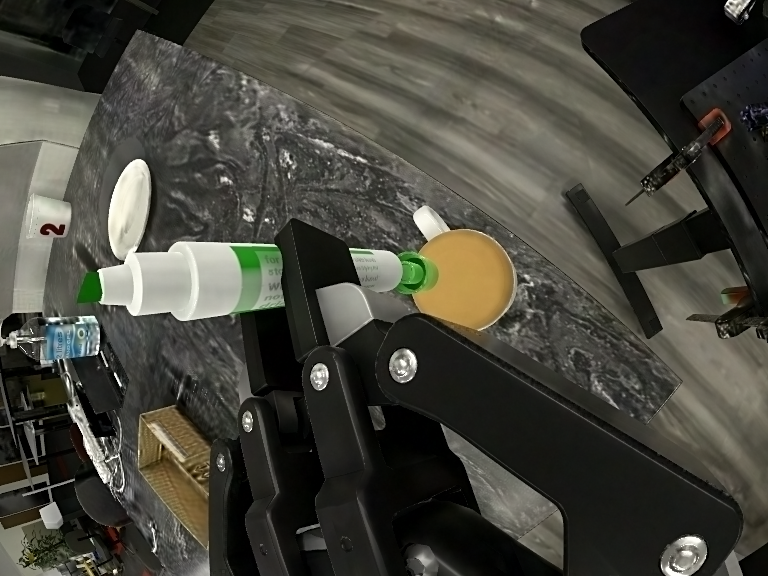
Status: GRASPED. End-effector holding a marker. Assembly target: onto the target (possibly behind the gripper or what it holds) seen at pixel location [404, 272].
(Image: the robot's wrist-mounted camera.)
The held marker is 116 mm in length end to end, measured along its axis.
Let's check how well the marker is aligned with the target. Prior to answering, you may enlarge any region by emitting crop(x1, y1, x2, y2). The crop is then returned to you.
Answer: crop(350, 220, 450, 320)
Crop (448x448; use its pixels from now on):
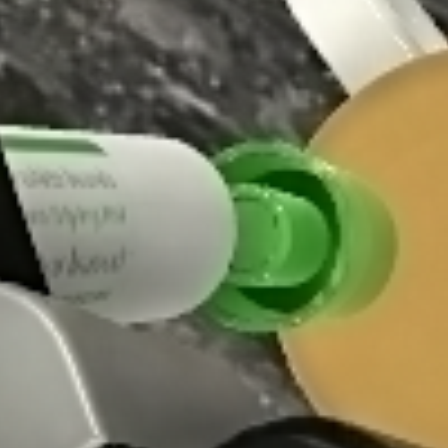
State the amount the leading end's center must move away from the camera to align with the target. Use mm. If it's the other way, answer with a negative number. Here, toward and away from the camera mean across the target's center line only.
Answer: -6.9
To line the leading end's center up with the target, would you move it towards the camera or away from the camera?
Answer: towards
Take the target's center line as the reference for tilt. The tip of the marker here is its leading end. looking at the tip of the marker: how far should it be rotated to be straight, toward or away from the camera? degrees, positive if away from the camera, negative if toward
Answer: +5°
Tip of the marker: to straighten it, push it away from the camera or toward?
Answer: Away
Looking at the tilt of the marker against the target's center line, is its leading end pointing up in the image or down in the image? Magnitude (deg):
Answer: 4° up
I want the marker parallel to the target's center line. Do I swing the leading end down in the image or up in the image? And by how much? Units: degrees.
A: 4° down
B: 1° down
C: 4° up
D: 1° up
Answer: A
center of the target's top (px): (242, 234)
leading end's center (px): (157, 227)
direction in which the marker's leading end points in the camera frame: [0.47, -0.06, 0.88]
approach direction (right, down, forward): [0.39, 0.00, 0.92]
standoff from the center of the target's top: 4.3 mm
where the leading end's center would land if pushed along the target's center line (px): (174, 229)
